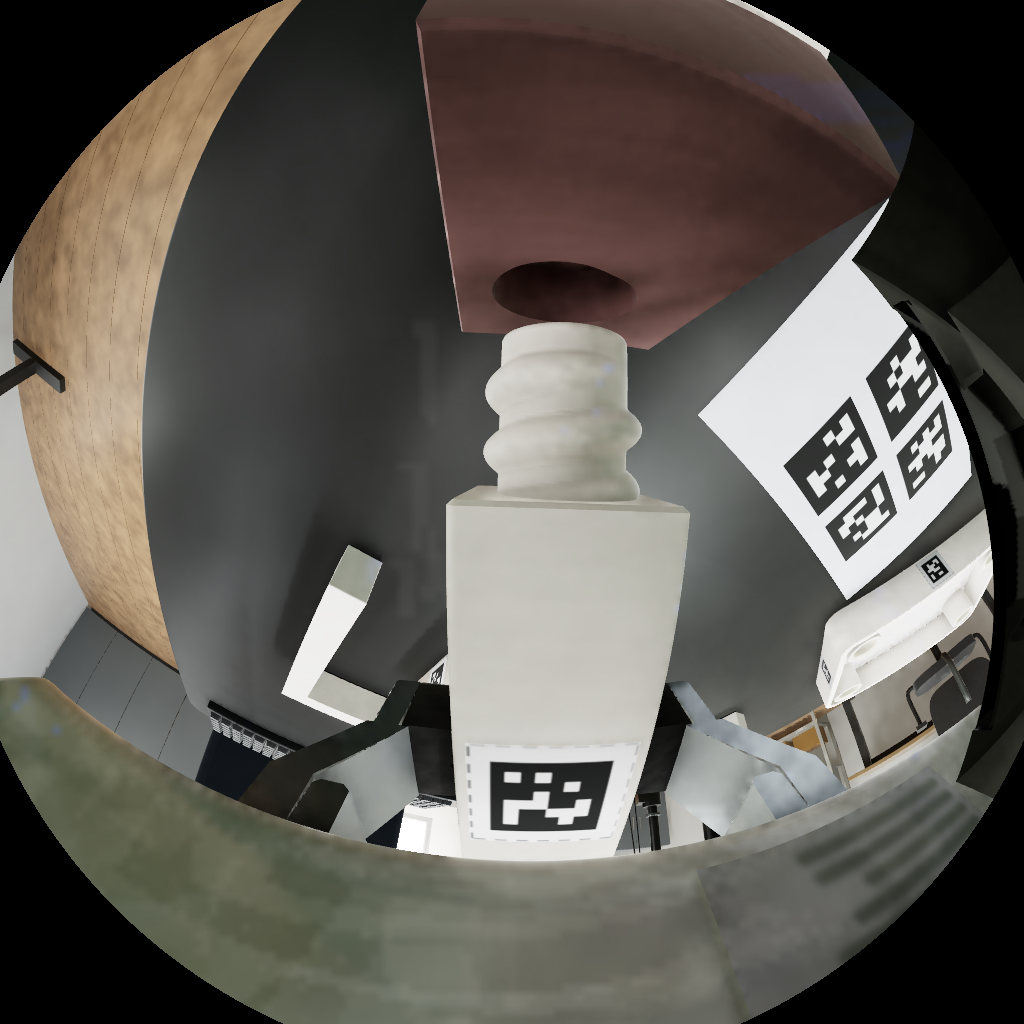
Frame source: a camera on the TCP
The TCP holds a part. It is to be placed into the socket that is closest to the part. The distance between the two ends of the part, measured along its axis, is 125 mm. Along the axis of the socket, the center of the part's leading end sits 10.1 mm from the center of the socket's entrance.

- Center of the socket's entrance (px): (566, 296)
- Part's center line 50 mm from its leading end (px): (552, 636)
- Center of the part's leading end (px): (564, 342)
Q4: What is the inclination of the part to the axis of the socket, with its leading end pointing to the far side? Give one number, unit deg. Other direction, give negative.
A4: -1
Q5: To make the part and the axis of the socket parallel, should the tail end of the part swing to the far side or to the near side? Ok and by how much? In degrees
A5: Near side, 1°
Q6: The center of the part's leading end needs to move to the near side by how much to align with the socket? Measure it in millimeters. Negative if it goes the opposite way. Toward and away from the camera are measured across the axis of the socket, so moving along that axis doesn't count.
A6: -3
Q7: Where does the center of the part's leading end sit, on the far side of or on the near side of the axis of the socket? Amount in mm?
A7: Near side, 3 mm
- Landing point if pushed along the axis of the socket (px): (565, 289)
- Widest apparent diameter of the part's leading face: 125 px
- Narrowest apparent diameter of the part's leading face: 38 px
